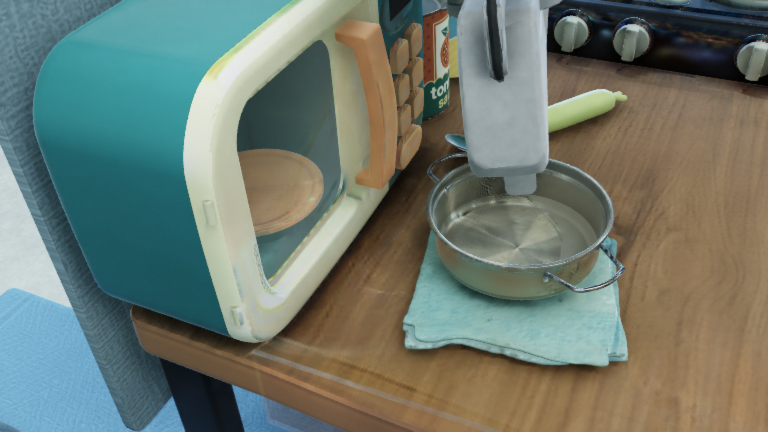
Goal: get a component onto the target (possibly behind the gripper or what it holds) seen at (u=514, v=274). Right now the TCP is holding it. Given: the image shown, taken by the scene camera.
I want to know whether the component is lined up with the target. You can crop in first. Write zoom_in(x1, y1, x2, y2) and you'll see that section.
zoom_in(270, 2, 700, 432)
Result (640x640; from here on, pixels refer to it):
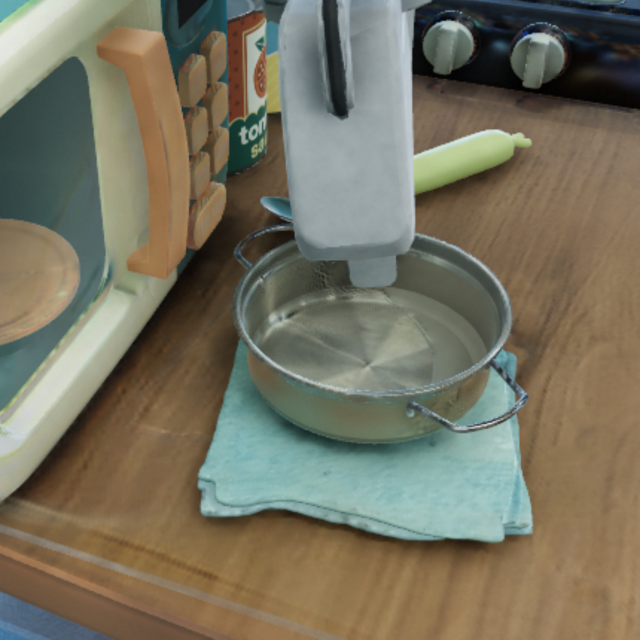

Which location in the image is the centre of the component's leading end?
(366, 366)

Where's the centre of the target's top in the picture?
(364, 406)

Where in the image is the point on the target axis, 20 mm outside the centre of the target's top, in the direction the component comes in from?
(367, 365)

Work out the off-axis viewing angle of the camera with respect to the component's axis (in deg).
49

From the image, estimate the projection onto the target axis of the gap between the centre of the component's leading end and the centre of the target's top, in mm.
5.4

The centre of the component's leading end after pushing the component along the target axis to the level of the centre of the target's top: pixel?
(365, 377)

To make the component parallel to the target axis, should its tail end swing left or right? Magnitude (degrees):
1° right

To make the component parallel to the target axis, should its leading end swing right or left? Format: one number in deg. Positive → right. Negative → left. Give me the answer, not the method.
-1

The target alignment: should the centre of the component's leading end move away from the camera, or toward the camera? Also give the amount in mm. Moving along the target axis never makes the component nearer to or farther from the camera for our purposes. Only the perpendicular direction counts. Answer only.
16.3 mm toward
